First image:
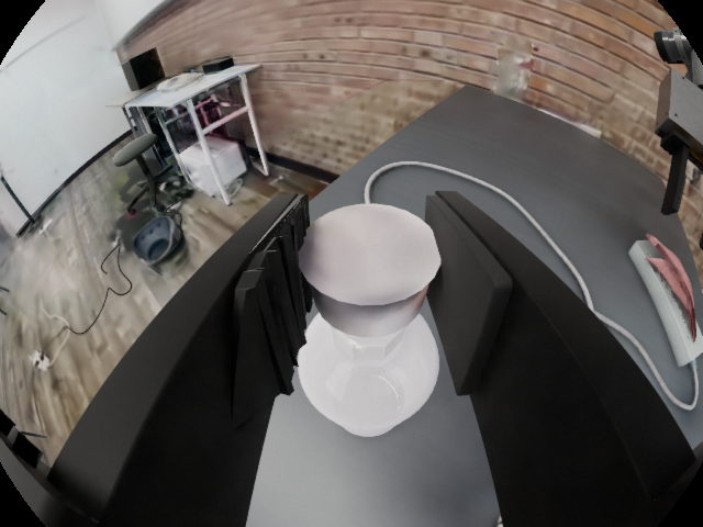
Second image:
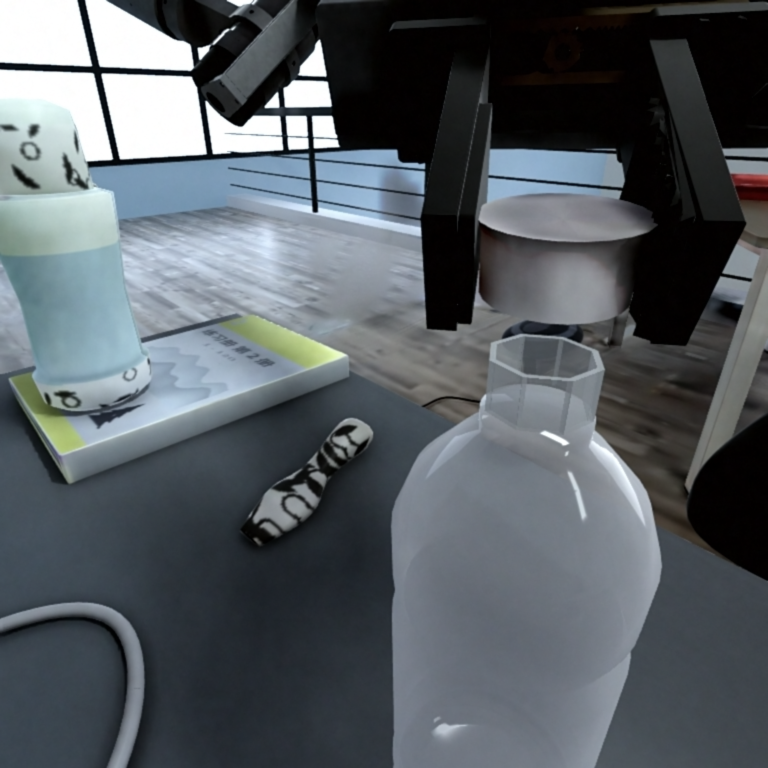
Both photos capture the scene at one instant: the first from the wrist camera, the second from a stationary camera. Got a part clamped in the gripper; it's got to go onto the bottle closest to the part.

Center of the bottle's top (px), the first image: [368, 312]
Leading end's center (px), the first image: [369, 288]
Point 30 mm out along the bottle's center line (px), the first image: [367, 254]
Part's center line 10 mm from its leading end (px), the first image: [369, 263]
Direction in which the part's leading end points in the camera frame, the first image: [0.04, 0.68, 0.73]
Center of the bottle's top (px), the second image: [544, 355]
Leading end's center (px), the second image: [552, 291]
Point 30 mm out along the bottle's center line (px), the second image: [564, 220]
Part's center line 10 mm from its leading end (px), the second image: [558, 246]
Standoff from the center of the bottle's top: 15.0 mm
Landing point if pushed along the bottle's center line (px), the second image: [542, 355]
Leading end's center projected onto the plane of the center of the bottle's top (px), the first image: [369, 312]
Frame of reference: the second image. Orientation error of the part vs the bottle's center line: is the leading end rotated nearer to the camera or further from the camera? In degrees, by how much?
6° further
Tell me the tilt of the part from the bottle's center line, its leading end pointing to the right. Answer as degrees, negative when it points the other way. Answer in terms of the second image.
0
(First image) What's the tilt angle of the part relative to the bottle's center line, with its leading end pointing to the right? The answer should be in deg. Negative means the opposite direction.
-1
